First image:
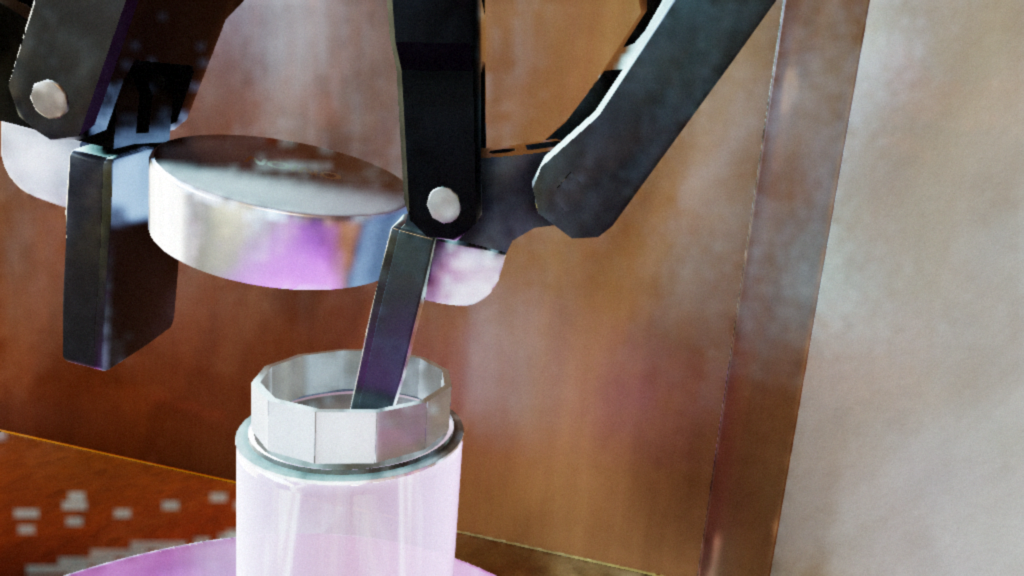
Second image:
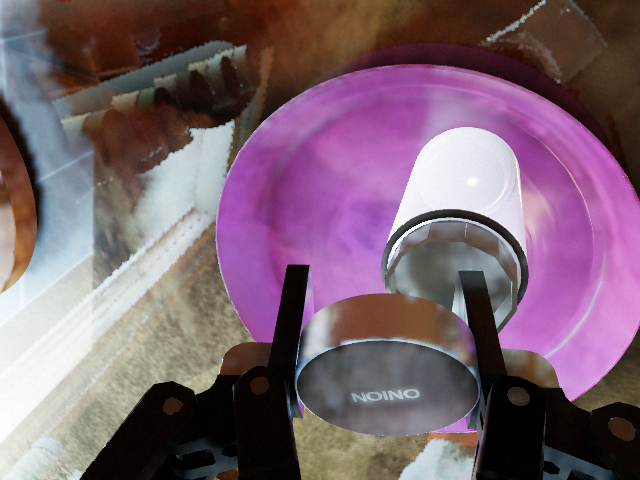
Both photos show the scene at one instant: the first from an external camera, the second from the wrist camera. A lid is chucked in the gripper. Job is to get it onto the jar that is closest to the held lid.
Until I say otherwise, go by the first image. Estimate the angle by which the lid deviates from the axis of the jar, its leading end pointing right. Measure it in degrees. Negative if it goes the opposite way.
-6
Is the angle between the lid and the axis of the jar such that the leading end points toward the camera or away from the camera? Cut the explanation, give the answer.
away
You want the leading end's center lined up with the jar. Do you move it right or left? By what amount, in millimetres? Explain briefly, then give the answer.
Leading end at [287, 235], jar at [356, 375]
Gap along the axis ≈ 26.7 mm
Pushed straight on, it lands at [285, 372]
Its miss has a component of 70.9 px left
Scale that way ≈ 5.41 px/mm
Offset = 70.9 / 5.41 = 13.1 mm
Answer: right, 13.1 mm
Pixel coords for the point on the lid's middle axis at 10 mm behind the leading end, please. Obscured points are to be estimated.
[293, 184]
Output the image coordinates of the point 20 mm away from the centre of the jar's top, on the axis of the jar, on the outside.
[359, 275]
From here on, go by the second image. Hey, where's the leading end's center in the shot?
[385, 349]
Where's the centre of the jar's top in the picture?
[448, 294]
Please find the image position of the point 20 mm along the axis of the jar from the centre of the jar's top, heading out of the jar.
[442, 338]
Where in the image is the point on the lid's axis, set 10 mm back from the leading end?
[385, 384]
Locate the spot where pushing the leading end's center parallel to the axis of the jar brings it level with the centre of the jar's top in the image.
[401, 289]
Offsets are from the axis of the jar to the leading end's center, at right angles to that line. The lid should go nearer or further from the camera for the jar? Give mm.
Nearer, 2.0 mm.
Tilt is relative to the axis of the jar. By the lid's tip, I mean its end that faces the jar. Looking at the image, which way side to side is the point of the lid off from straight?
Left
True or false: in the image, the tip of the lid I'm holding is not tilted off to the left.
False
